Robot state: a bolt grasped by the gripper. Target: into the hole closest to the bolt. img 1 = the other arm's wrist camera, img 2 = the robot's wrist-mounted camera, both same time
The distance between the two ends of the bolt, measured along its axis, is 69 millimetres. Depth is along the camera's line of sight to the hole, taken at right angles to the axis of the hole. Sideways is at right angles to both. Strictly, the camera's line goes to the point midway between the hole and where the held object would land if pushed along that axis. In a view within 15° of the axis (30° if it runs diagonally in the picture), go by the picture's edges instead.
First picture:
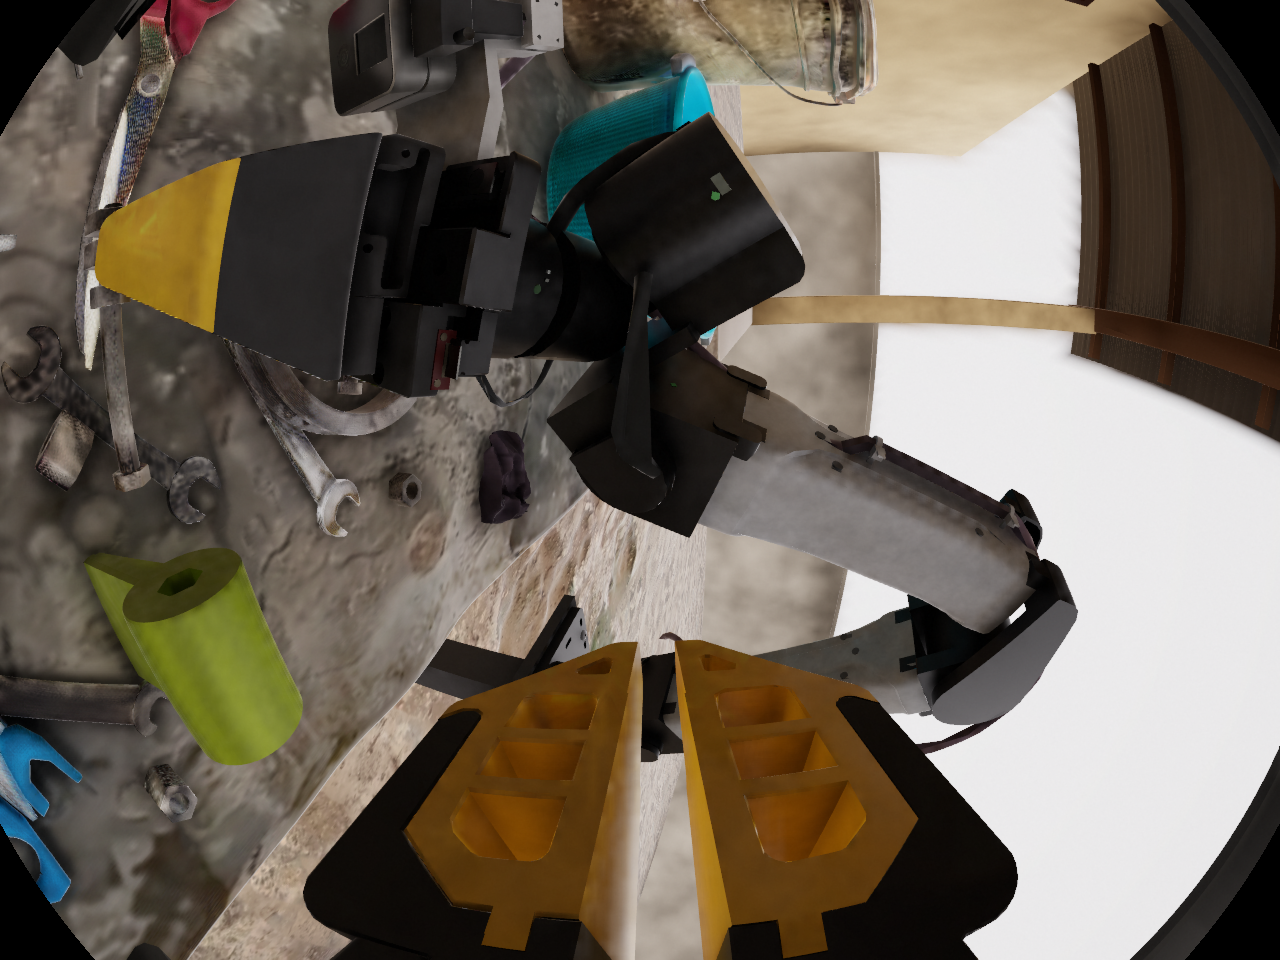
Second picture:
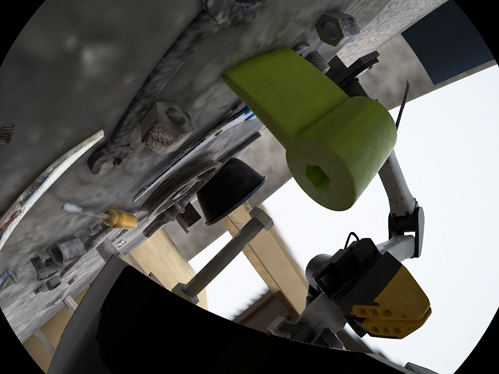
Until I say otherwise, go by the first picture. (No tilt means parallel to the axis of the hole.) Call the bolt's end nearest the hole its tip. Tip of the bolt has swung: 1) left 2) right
1
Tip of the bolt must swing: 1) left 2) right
2
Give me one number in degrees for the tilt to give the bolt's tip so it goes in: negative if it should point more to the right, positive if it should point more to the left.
-4°
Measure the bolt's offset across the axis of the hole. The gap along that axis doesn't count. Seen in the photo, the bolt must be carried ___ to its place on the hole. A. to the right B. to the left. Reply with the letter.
A
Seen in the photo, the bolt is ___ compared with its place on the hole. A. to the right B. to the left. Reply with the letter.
B
